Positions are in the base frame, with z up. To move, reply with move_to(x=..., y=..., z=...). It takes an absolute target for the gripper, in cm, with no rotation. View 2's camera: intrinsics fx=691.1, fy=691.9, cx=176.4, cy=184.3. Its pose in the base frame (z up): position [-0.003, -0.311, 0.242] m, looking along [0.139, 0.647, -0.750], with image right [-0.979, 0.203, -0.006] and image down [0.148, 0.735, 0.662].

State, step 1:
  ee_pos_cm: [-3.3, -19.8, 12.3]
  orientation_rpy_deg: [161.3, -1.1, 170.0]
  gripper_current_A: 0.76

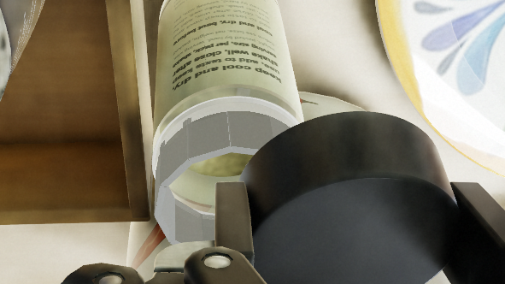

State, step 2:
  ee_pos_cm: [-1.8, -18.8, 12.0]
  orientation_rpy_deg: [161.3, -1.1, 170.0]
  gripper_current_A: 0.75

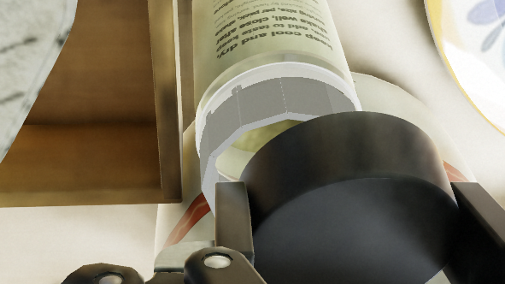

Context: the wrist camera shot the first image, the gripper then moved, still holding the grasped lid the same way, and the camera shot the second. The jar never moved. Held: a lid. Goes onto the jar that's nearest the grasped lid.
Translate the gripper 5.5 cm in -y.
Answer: move_to(x=-1.8, y=-24.3, z=12.0)
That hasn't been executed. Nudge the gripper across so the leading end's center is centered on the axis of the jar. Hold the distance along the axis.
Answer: move_to(x=-0.7, y=-18.6, z=12.0)
